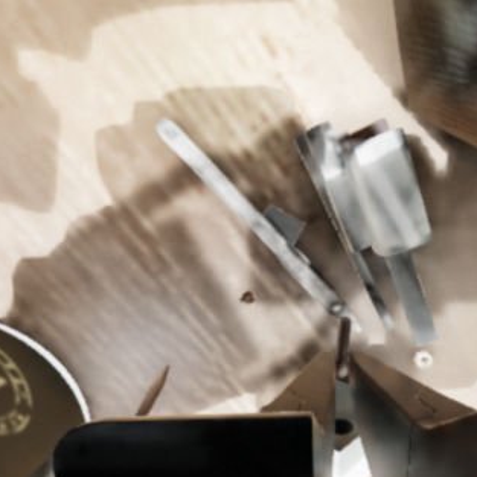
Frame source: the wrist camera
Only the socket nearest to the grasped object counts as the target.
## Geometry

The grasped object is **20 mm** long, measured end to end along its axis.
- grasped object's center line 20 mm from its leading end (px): (345, 319)
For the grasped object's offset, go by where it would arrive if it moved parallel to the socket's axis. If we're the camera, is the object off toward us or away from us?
away from us
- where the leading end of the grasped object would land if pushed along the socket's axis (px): (339, 423)
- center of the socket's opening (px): (339, 426)
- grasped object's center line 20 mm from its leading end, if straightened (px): (340, 313)
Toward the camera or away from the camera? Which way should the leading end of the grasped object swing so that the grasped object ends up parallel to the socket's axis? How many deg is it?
toward, 14 deg
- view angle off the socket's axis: 55 deg
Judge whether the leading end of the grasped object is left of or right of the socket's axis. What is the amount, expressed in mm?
left, 0.2 mm
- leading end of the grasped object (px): (339, 371)
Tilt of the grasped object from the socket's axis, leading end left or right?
left
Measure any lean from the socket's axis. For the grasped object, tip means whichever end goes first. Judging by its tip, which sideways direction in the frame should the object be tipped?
Right
